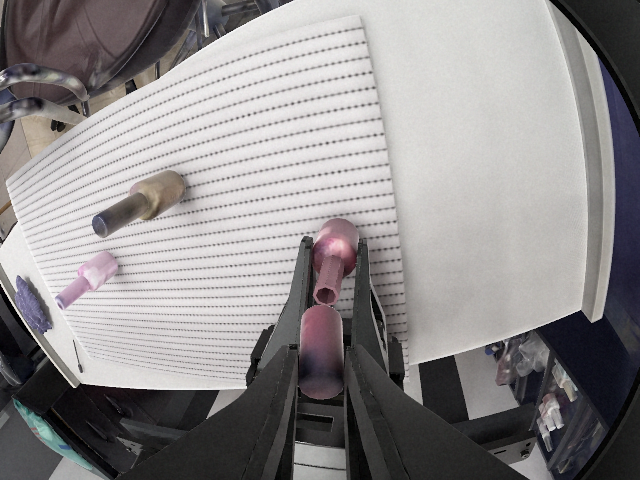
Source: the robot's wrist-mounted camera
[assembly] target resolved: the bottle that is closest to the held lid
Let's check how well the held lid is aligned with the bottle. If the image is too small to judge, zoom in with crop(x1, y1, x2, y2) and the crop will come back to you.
crop(250, 260, 410, 420)
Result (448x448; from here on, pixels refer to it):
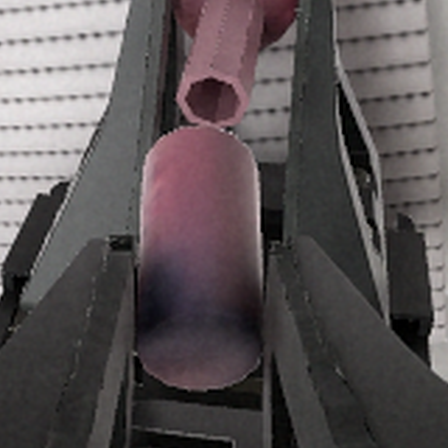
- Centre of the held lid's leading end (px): (200, 169)
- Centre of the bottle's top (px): (212, 100)
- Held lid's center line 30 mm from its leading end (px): (199, 331)
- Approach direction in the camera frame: [0.14, -0.42, 0.90]
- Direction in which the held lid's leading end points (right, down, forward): [0.01, -0.39, 0.92]
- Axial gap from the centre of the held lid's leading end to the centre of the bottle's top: 23.5 mm
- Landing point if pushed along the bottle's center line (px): (220, 77)
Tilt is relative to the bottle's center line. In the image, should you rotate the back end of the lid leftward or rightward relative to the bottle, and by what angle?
Leftward, 8°
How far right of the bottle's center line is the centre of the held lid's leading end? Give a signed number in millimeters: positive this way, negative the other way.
0.4
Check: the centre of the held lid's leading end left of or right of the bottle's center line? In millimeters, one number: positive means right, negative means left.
0.4
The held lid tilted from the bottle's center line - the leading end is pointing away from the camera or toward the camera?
Away
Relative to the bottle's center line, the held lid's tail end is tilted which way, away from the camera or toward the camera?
Toward
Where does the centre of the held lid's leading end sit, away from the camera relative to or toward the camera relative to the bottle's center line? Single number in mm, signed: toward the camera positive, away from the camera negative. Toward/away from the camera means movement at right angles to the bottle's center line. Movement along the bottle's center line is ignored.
4.9
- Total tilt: 8°
